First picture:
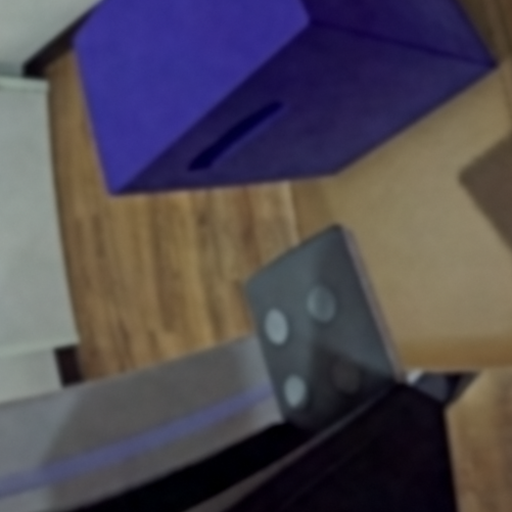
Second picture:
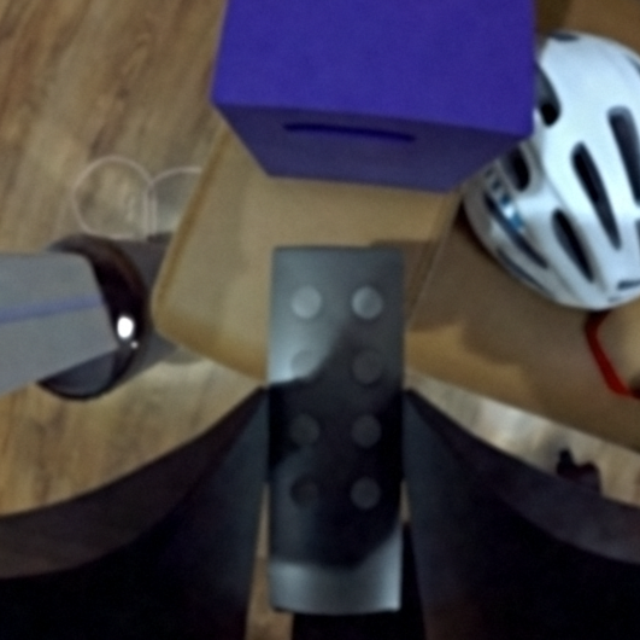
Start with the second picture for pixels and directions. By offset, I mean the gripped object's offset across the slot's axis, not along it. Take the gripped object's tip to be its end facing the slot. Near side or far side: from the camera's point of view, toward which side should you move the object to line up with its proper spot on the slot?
Near side
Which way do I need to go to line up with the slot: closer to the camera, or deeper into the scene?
Closer to the camera.
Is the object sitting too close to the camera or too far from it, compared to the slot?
Too far
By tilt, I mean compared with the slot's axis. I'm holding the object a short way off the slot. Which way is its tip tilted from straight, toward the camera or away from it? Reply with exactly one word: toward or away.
away
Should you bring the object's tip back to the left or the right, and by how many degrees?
The right, 4°
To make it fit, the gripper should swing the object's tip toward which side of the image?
Right
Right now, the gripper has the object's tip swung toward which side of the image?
Left
